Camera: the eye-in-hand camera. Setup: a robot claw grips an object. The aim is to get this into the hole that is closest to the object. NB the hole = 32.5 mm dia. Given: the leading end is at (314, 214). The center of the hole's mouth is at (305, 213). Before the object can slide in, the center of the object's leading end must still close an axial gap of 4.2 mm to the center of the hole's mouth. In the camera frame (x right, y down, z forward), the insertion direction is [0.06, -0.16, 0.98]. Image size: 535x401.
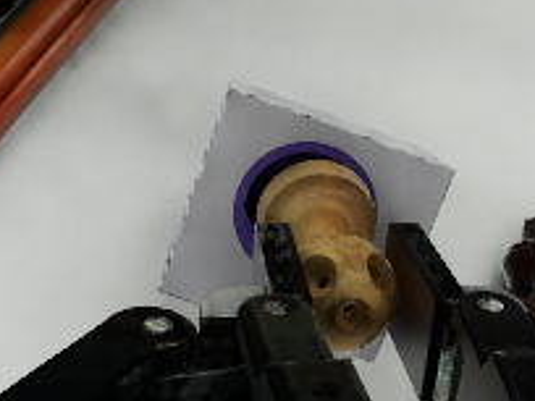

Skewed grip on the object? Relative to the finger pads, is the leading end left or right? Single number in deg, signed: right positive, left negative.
1

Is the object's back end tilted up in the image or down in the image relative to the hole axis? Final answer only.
down

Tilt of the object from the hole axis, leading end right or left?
left

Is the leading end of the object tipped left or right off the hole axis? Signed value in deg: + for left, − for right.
3

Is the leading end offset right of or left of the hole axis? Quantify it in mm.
right, 2.0 mm

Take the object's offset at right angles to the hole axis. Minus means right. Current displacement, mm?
-2.0 mm

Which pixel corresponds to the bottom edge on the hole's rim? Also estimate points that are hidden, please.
(303, 272)

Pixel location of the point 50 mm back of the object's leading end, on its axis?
(347, 308)

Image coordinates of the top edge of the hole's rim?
(307, 152)

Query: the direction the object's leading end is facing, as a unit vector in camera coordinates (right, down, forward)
[0.01, -0.31, 0.95]

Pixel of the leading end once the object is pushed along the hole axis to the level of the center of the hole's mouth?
(313, 210)

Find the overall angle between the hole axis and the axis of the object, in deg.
9°
